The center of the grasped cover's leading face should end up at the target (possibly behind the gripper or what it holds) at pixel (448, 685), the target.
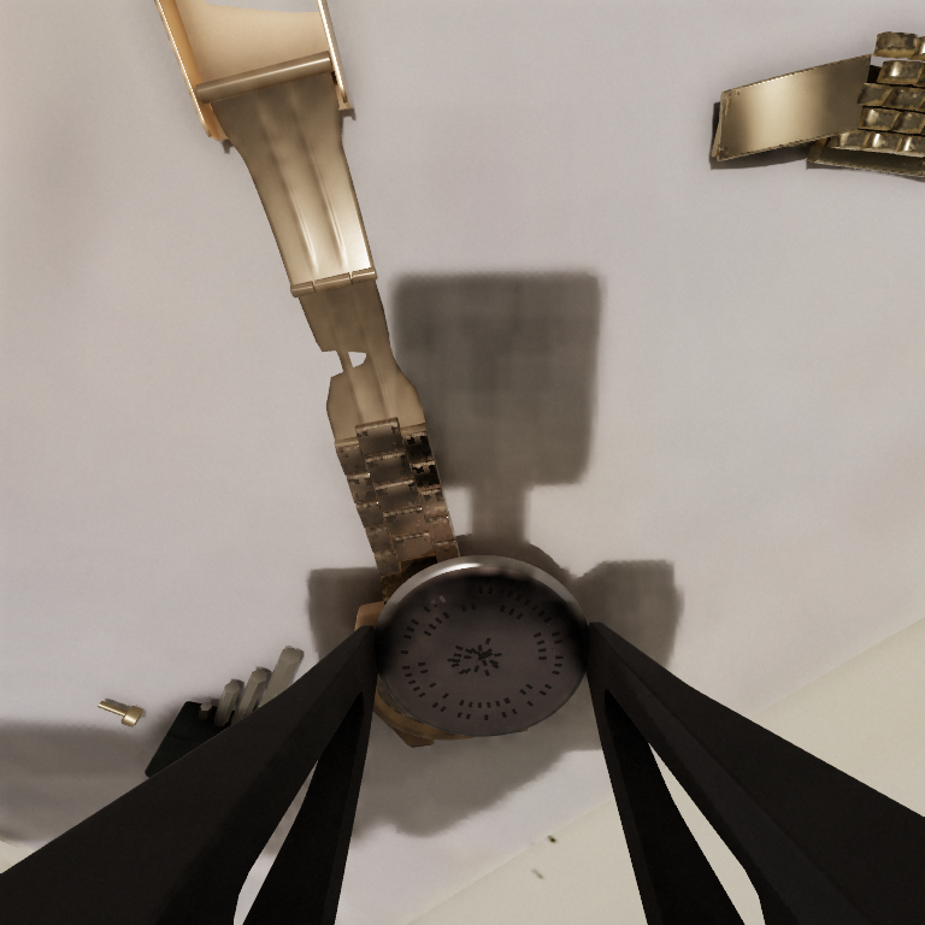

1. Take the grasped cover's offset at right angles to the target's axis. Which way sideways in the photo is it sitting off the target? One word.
right

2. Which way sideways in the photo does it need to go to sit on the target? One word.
left

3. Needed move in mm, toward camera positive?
-25.4 mm

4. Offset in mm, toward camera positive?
25.4 mm

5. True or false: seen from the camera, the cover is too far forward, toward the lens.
True

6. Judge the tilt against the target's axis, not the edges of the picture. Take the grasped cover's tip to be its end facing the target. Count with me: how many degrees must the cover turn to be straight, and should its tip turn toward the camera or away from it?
8 degrees, toward the camera.

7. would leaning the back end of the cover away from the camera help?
yes

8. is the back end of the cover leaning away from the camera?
no
